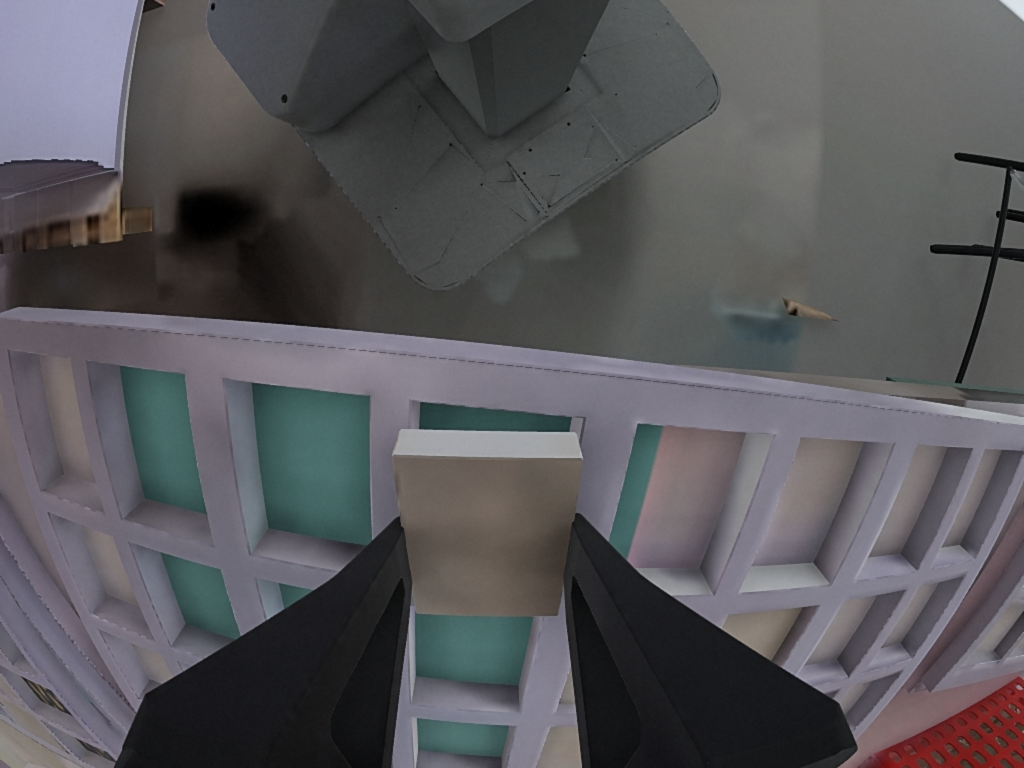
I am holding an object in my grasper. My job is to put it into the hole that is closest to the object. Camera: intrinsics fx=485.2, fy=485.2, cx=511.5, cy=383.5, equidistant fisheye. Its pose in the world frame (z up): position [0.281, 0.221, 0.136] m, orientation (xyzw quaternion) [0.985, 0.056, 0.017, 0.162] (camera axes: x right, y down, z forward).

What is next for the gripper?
Swing the object's back end 8.7° closer to the camera, pivoting on its leading end. Roll it 4.9° clockwise, as seen from its back end. Move the object 2.0 mm farther from the camera. Then guide it straight in.
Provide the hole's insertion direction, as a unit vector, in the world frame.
[0.00, 0.00, -1.00]
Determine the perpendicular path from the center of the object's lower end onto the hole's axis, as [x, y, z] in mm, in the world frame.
[-0.3, -2.0, 0.0]
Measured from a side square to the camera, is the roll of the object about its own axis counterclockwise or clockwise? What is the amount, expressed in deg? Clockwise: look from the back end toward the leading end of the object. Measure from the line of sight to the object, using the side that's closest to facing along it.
Counterclockwise, 0.9°
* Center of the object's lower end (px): (487, 521)
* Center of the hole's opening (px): (486, 510)
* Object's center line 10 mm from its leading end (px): (486, 551)
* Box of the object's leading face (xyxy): [399, 427, 576, 588]
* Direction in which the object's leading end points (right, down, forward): [-0.02, -0.46, 0.89]
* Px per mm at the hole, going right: 3.9
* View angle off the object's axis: 43.7°
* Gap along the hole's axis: 7.4 mm
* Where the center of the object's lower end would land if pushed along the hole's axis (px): (488, 504)
